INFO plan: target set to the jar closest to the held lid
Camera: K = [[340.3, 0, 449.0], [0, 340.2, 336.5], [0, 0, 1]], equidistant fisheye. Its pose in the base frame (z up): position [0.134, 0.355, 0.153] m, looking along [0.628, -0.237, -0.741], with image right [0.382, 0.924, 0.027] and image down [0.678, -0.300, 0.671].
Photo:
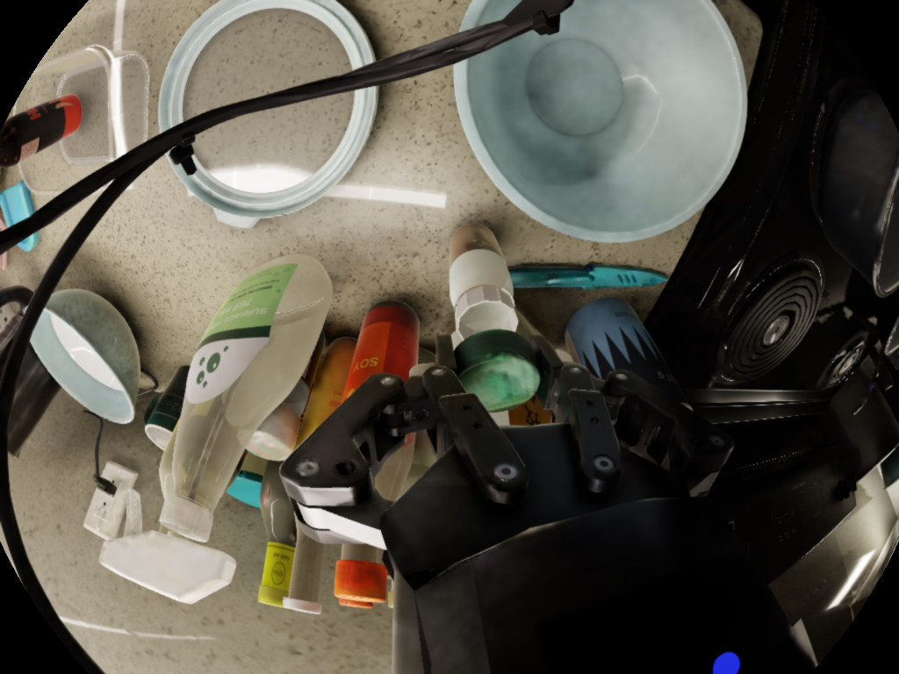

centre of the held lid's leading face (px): x=492, y=360
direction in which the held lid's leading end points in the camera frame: [-0.04, -0.68, 0.73]
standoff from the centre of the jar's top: 34.2 mm
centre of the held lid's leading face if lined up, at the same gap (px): x=494, y=369
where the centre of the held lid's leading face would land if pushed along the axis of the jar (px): x=484, y=316
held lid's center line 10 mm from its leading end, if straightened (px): x=494, y=376
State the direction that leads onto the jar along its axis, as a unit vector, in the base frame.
[0.00, 0.00, -1.00]
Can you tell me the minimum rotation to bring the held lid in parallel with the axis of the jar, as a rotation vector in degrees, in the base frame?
[1, -1, 0]
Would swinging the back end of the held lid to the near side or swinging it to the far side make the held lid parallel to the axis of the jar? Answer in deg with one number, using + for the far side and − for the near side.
-1
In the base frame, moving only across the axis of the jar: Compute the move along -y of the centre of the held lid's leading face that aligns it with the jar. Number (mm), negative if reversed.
0.9
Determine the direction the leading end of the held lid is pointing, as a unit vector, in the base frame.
[-0.02, -0.01, -1.00]
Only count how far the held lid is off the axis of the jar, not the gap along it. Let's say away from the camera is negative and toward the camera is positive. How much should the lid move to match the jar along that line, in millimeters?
-6.9 mm
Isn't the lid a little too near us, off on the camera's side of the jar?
Yes
